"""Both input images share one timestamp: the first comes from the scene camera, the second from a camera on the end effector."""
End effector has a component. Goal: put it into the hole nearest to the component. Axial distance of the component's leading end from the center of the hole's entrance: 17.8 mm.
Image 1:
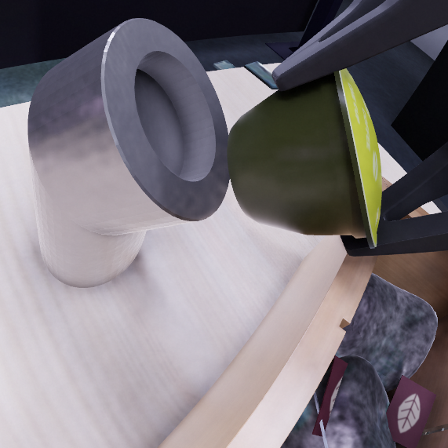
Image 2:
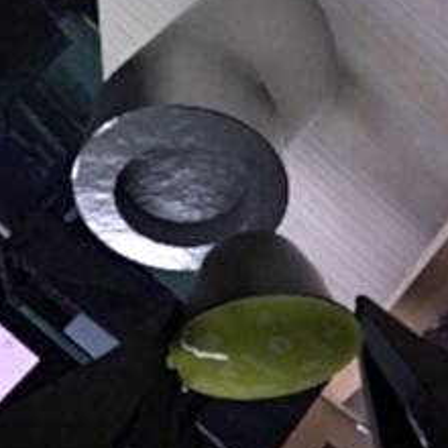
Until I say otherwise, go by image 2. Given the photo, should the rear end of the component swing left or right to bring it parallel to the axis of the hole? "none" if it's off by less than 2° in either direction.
left
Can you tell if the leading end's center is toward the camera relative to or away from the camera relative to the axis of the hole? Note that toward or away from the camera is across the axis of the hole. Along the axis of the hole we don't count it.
away
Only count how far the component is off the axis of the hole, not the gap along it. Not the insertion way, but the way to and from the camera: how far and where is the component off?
8 mm too far from the camera
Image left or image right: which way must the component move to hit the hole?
Image left
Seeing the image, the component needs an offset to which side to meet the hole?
The left
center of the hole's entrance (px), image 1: (180, 114)
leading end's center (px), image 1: (245, 171)
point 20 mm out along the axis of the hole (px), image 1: (233, 94)
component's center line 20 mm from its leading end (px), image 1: (310, 158)
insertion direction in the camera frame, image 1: [-0.81, 0.26, 0.53]
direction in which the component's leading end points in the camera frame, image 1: [-0.83, 0.20, 0.51]
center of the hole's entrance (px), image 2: (182, 202)
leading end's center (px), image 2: (250, 259)
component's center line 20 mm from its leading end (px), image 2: (258, 310)
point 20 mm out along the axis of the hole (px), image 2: (179, 246)
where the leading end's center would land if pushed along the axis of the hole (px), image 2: (248, 220)
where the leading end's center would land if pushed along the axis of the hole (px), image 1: (195, 184)
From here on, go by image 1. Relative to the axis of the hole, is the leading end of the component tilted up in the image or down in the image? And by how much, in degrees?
4° up
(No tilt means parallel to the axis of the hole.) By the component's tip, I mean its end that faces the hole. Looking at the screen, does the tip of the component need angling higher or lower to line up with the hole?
Lower
